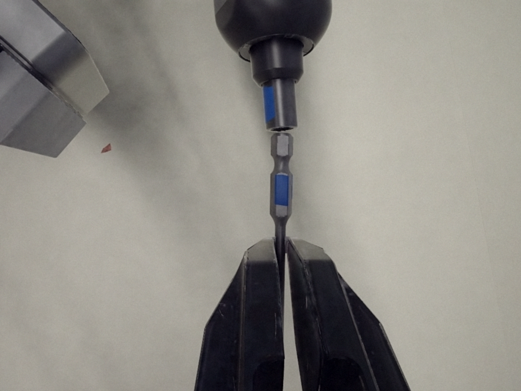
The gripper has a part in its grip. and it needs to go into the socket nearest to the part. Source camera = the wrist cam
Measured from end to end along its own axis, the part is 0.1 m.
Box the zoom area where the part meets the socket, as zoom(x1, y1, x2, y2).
zoom(240, 100, 360, 220)
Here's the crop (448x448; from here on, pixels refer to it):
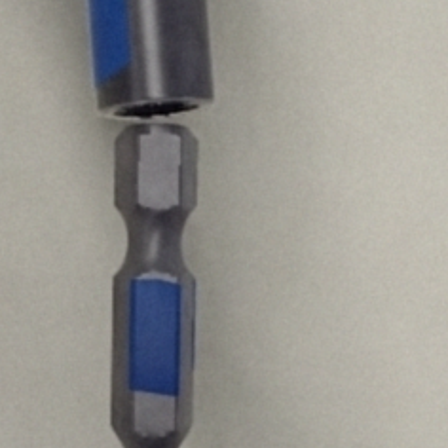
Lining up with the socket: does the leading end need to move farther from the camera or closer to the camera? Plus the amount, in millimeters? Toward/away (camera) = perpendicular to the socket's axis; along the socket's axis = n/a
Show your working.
Leading end at [156, 126], socket at [156, 110]
Gap along the axis ≈ 1.5 mm
Pushed straight in, it lands at [155, 107]
Its miss has a component of 2.9 px closer to the camera
Scale that way ≈ 1.57 px/mm
Offset = 2.9 / 1.57 = 1.8 mm
So: Farther, 1.8 mm
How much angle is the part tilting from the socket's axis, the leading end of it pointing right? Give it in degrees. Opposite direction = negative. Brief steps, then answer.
Leading end at [156, 126]
20 mm back along its center line: [152, 362]
If it were straight, that would be at [174, 362]
The difference has a component of 21.8 px left
At about 11.74 px/mm, that's 21.8 / 11.74 = 1.9 mm
Its tail end leans asin(1.9 / 20) = 5° that way, so its leading end points right
So: 5
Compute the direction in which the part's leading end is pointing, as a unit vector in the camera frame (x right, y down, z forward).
[0.01, -1.00, -0.07]
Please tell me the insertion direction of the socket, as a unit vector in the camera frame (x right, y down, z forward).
[-0.08, -0.99, -0.06]
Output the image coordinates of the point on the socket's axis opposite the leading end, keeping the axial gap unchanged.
[157, 128]
